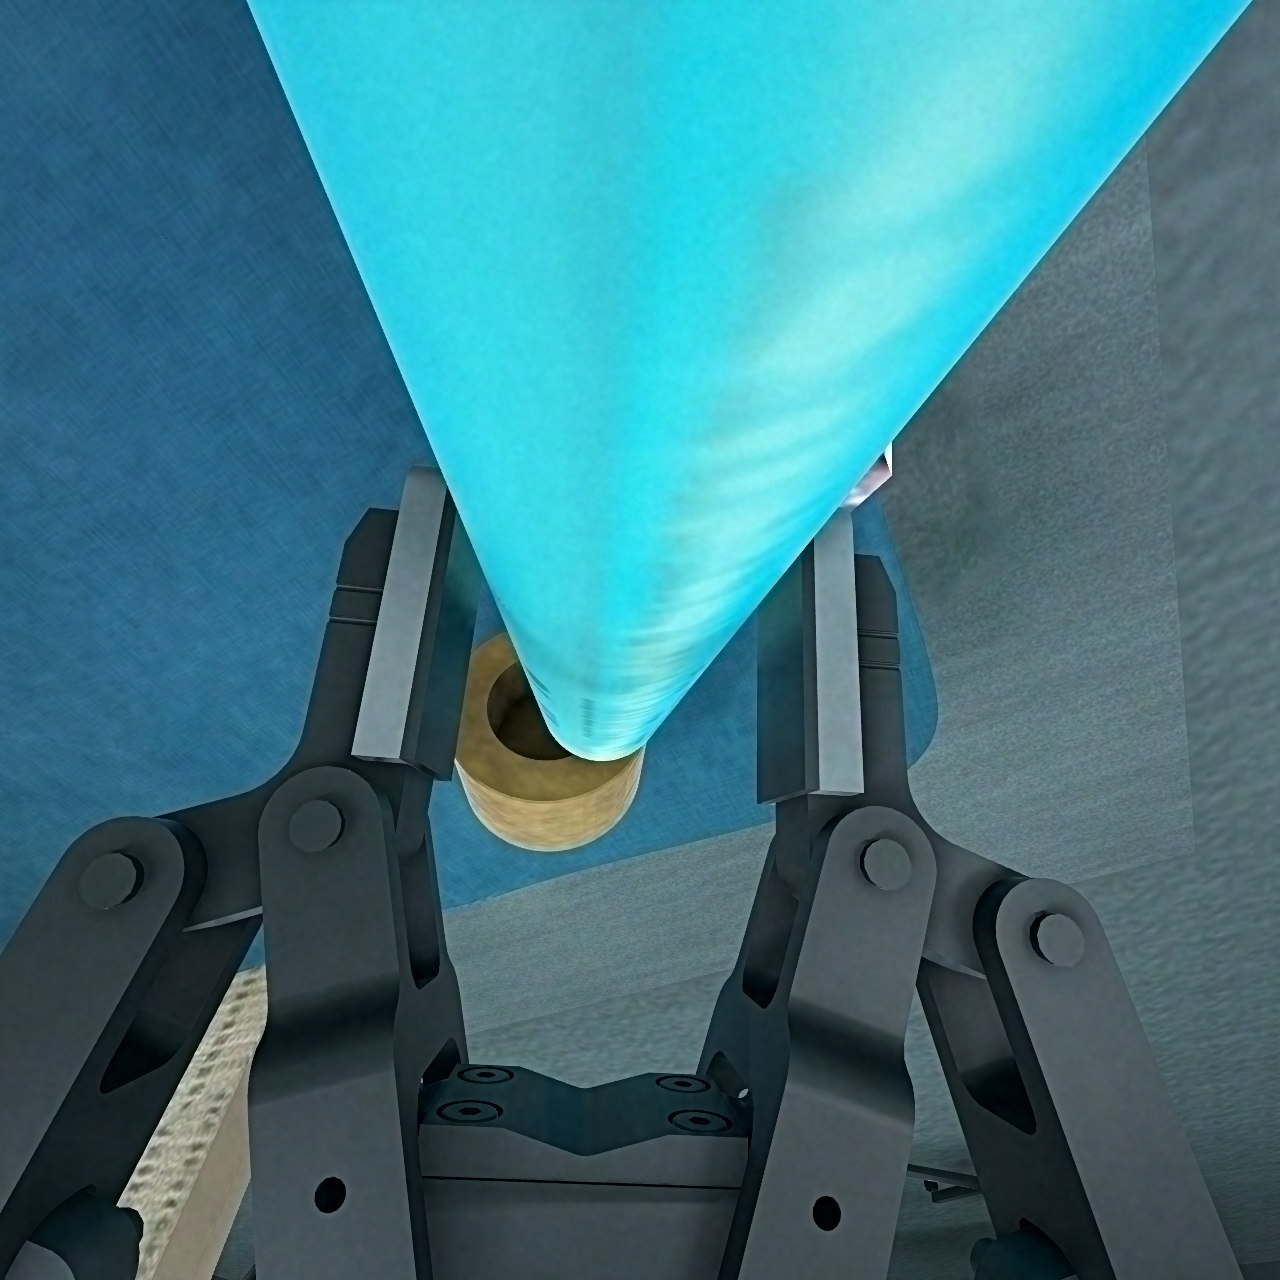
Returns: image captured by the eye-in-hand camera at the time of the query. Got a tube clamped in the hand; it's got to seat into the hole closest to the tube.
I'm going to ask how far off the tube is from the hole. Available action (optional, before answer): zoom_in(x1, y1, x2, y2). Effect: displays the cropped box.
zoom_in(350, 110, 1080, 840)
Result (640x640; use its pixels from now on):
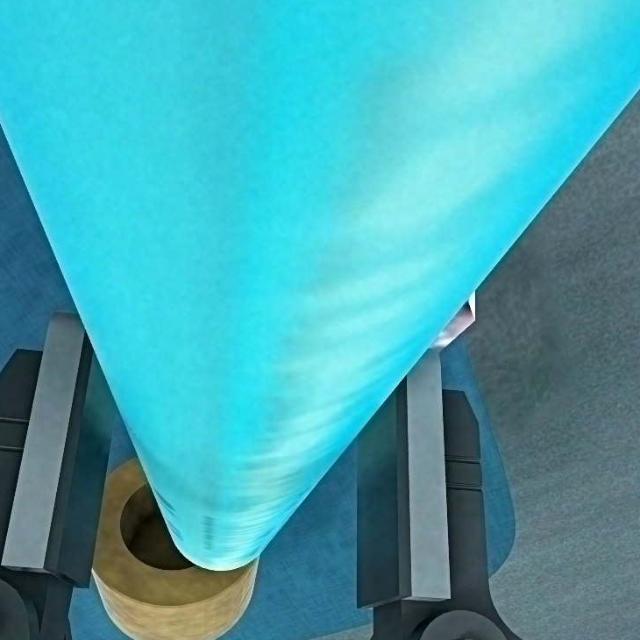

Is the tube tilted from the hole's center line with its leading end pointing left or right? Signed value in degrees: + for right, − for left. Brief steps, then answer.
Leading end at (221, 518)
50 mm back along its center line: (225, 493)
If it were straight, that would be at (225, 445)
The difference has a component of 1.8 px left
At about 3.06 px/mm, that's 1.8 / 3.06 = 0.6 mm
Its tail end leans asin(0.6 / 50) = 1° that way, so its leading end points right
Final answer: 1

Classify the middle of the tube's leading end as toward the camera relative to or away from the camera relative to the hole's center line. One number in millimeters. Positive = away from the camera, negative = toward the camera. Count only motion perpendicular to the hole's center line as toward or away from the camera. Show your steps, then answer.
Leading end at (221, 518), hole at (174, 521)
Gap along the axis ≈ 11.3 mm
Pushed straight in, it lands at (220, 531)
Its miss has a component of 11.6 px toward the camera
Scale that way ≈ 2.12 px/mm
Offset = 11.6 / 2.12 = 5.5 mm
Final answer: -5.5

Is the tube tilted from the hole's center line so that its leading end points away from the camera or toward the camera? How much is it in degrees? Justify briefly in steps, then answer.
If it were straight, the tube would be seen about 29° from end-on
It's seen about 9° from end-on
Its tail end leans 29 - 9 = 20° toward the camera, so its leading end points away from the camera
Final answer: away, 20 degrees

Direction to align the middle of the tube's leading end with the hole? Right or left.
left

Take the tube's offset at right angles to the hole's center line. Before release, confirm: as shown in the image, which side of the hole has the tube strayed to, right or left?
Right

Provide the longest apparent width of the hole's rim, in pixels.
107 px

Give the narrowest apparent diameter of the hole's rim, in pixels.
93 px

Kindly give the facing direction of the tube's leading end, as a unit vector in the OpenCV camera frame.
[-0.08, 0.25, 0.97]
